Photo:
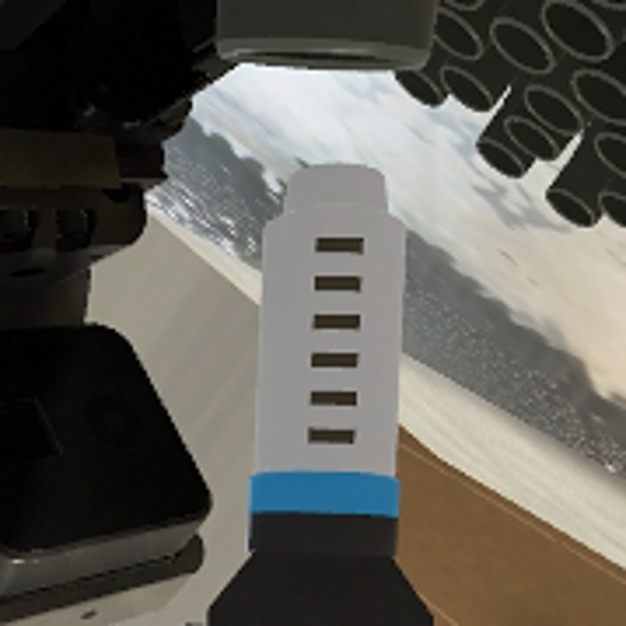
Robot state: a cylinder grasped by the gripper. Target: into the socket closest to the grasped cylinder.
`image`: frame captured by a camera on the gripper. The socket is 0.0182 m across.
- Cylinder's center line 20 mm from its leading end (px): (328, 379)
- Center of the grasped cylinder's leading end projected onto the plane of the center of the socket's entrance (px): (348, 61)
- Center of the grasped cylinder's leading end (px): (336, 182)
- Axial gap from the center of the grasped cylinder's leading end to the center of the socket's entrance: 10.9 mm
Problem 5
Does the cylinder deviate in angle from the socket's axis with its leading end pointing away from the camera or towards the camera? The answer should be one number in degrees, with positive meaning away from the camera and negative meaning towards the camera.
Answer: +21
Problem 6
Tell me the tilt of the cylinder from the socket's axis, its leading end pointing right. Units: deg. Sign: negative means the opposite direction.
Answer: -3
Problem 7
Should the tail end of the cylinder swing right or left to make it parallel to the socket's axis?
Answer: Left
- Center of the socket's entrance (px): (321, 60)
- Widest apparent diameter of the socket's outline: 188 px
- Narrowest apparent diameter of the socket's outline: 20 px
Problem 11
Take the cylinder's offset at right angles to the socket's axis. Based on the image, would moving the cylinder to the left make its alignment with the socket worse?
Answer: No
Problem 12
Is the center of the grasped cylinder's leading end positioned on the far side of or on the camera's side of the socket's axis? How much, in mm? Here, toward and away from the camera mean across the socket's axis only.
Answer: Can't tell exactly from this view: somewhere between 7.0 mm to the camera's side and 7.0 mm to the far side. A closer look or another angle would help.
